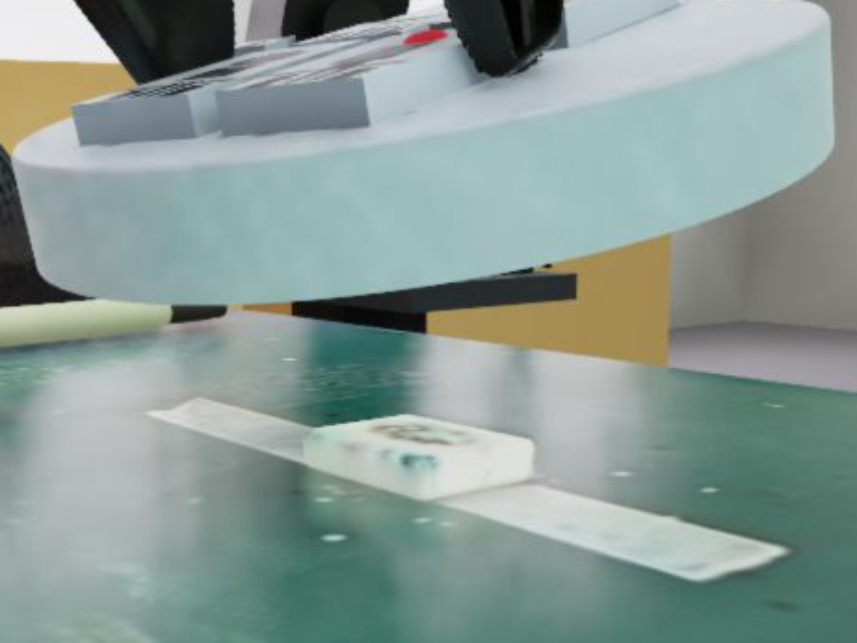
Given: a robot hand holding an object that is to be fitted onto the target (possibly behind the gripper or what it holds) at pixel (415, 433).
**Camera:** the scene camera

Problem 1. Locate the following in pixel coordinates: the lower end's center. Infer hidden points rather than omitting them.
[412, 181]

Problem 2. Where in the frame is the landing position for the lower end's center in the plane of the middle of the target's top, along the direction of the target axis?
[413, 445]

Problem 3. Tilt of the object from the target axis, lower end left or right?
right

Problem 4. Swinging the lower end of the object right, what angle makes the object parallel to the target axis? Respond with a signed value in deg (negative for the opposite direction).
-7.7

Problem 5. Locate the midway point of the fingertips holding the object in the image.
[341, 79]

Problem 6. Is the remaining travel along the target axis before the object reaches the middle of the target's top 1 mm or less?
no

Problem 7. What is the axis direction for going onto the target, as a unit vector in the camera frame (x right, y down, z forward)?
[0.02, 0.98, 0.19]

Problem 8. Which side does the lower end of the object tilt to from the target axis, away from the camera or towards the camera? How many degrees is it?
away, 11.3°

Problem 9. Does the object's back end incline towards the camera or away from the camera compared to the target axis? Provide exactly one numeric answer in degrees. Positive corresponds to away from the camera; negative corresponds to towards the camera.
-11.3

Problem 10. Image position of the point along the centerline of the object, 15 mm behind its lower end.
[396, 71]

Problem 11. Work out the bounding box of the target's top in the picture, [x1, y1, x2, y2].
[297, 411, 542, 460]

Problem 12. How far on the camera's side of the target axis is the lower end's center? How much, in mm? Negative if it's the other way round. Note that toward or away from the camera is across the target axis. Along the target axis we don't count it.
+9.3

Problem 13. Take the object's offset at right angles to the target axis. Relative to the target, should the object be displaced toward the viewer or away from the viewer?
Away from the viewer
